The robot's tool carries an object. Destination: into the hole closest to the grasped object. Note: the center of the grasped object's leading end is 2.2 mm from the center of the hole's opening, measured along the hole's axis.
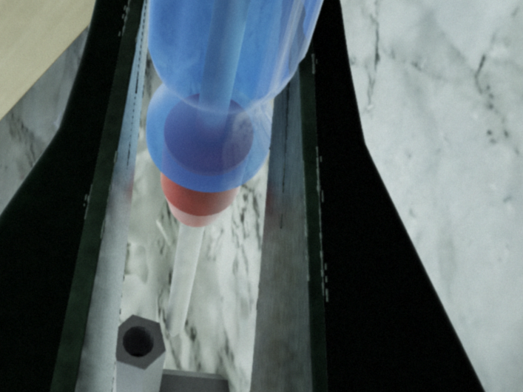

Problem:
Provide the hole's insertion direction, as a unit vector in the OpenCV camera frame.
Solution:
[-0.06, 0.46, 0.88]
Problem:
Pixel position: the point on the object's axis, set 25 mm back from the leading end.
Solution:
[178, 302]
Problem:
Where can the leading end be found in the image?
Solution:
[173, 334]
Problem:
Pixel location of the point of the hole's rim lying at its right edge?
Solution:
[154, 343]
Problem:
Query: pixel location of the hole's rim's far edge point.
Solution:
[140, 326]
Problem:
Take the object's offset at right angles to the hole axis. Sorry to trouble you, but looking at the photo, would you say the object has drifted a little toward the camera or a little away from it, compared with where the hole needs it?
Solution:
away
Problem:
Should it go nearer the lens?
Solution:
Yes
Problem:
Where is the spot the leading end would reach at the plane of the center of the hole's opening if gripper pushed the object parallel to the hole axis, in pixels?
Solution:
[172, 336]
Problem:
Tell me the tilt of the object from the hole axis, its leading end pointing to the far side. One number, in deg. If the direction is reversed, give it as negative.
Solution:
0
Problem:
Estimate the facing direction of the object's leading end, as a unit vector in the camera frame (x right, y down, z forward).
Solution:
[-0.05, 0.46, 0.89]
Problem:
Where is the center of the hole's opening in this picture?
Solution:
[138, 341]
